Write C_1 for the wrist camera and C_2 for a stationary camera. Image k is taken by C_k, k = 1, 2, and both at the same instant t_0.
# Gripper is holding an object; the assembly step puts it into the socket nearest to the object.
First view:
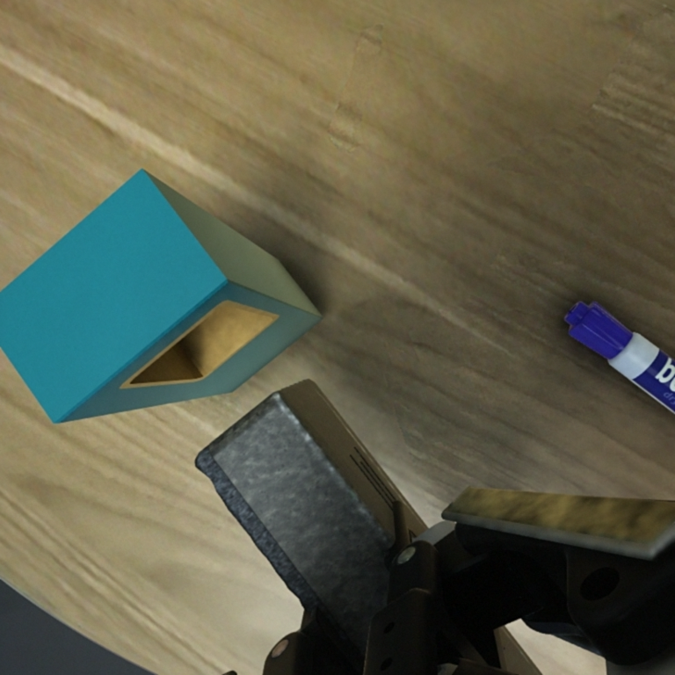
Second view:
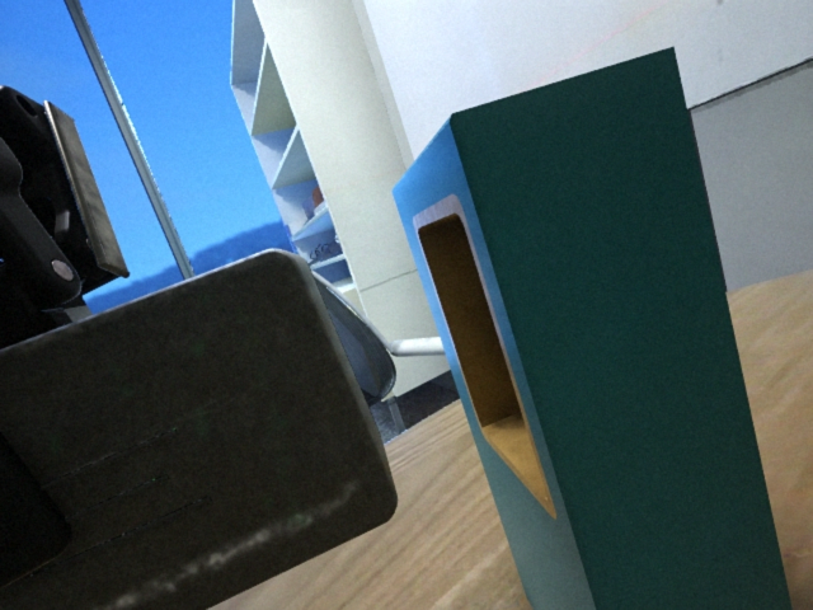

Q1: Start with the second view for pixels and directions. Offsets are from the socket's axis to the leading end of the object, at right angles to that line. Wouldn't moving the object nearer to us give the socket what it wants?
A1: No

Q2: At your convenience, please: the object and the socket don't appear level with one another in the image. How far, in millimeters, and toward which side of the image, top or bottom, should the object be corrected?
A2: Toward the bottom, 5.6 mm

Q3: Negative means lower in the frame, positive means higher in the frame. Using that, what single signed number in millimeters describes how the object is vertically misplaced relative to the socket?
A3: +5.6 mm

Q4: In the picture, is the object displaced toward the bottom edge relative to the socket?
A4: No

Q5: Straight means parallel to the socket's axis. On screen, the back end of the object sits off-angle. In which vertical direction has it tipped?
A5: Down
